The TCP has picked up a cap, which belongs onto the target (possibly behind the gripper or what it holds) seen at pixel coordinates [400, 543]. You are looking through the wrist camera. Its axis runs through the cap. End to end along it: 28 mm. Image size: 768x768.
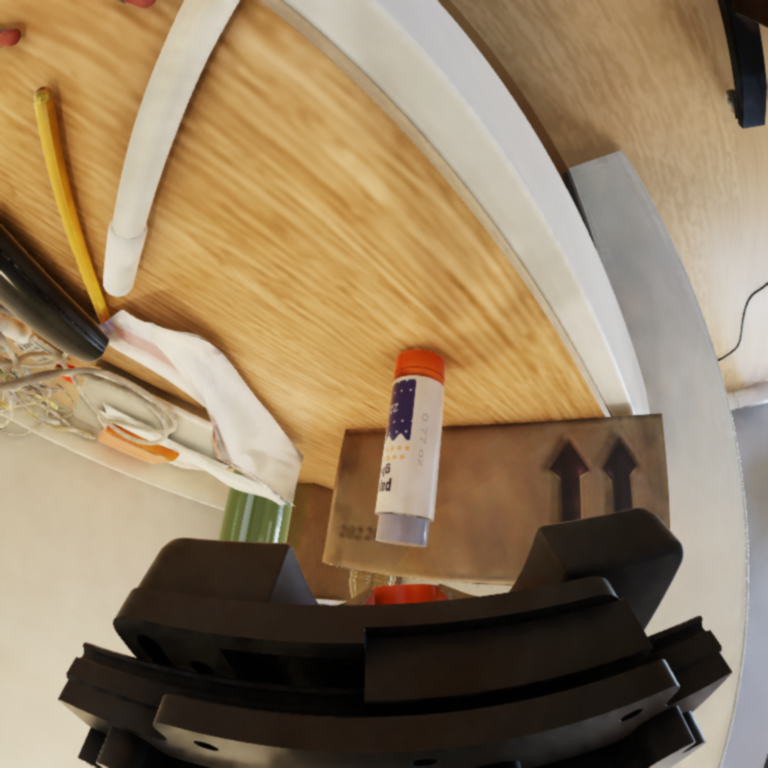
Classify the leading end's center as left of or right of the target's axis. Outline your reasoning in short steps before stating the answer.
Leading end at (404, 587), target at (400, 543)
Gap along the axis ≈ 18.7 mm
Pushed straight on, it lands at (411, 544)
Its miss has a component of 10.4 px right
Scale that way ≈ 2.36 px/mm
Offset = 10.4 / 2.36 = 4.4 mm
Answer: Right
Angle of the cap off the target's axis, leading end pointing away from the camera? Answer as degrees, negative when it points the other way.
8
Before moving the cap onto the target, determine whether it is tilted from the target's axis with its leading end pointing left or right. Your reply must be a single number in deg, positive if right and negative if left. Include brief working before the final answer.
Leading end at (404, 587)
10 mm back along its center line: (405, 610)
If it were straight, that would be at (401, 610)
The difference has a component of 4.2 px right
At about 2.43 px/mm, that's 4.2 / 2.43 = 1.7 mm
Its back end leans asin(1.7 / 10) = 10° that way, so its leading end points left
Answer: -10
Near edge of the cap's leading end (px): (405, 584)
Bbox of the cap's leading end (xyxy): [372, 583, 437, 590]
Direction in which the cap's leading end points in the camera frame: [-0.02, -0.81, 0.58]
